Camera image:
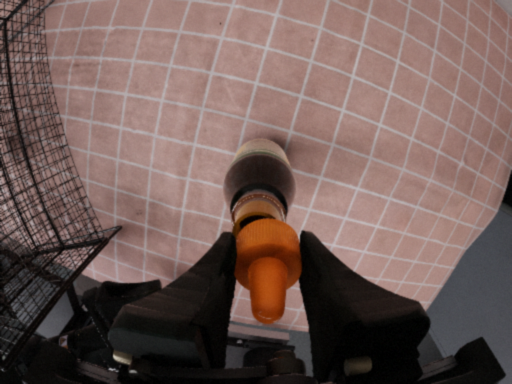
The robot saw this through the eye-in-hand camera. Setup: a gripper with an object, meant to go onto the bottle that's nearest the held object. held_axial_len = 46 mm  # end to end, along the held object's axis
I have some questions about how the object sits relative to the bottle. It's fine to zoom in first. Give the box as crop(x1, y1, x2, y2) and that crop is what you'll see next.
crop(190, 190, 340, 340)
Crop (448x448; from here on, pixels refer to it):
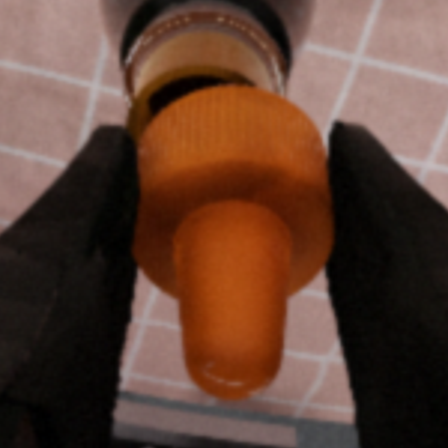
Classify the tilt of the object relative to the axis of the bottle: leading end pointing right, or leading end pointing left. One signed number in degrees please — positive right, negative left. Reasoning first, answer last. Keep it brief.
Leading end at [231, 166]
30 mm back along its center line: [235, 295]
If it were straight, that would be at [233, 287]
The difference has a component of 1.4 px right
At about 7.67 px/mm, that's 1.4 / 7.67 = 0.2 mm
Its rear end leans asin(0.2 / 30) = 0° that way
Answer: 0
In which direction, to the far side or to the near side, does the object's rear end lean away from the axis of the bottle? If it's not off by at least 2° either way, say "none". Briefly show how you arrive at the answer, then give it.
If it were straight, the object would be seen about 32° from end-on
It's seen about 35° from end-on
Its rear end leans 35 - 32 = 3° to the far side, so its leading end points to the near side
Answer: Far side
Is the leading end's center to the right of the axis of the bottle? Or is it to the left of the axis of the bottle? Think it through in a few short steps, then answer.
Leading end at [231, 166], bottle at [201, 133]
Gap along the axis ≈ 3.3 mm
Pushed straight on, it lands at [231, 156]
Its miss has a component of 30.1 px right
Scale that way ≈ 6.0 px/mm
Offset = 30.1 / 6.0 = 5.0 mm
Answer: Right
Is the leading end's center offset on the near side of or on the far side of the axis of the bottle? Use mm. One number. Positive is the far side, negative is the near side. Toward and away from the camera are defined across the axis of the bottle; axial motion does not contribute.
4.3
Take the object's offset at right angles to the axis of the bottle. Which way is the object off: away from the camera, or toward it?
away
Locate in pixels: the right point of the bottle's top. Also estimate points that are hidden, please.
[278, 134]
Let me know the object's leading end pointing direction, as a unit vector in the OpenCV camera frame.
[0.02, -0.38, 0.92]
